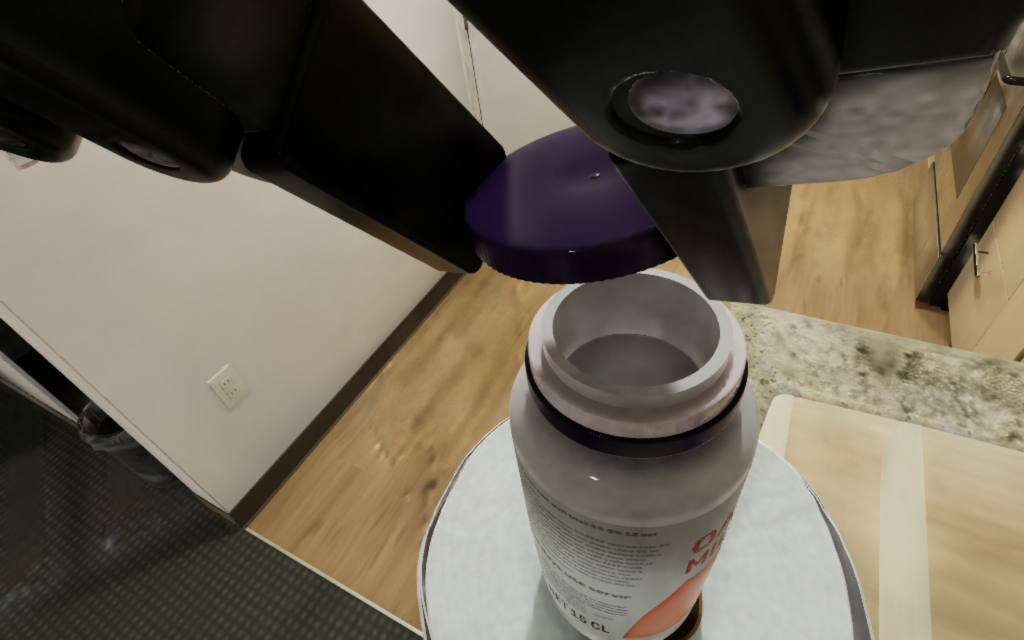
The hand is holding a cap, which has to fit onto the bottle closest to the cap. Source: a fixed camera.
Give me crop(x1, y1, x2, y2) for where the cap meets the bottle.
crop(380, 50, 860, 530)
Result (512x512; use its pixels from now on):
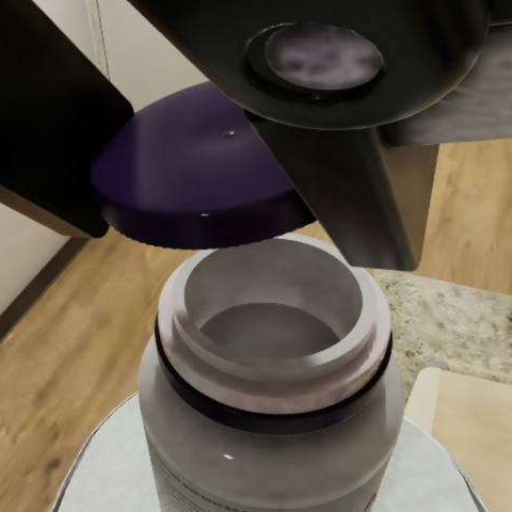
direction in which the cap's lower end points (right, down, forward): [0.27, 0.74, 0.62]
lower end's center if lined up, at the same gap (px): (278, 166)
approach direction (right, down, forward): [0.12, 0.72, 0.69]
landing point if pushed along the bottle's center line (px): (231, 285)
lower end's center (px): (230, 163)
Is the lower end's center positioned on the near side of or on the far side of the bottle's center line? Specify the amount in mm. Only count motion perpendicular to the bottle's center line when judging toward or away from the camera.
far side, 1 mm
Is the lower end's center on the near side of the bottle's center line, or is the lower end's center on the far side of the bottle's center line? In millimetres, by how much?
far side, 1 mm
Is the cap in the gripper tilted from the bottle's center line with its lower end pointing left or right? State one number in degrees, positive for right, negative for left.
9
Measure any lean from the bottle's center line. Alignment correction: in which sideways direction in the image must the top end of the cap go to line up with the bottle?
Right
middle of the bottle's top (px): (270, 290)
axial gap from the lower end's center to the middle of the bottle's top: 23 mm
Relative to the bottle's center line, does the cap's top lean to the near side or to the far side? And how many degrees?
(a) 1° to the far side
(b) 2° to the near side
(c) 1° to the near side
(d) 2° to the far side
d
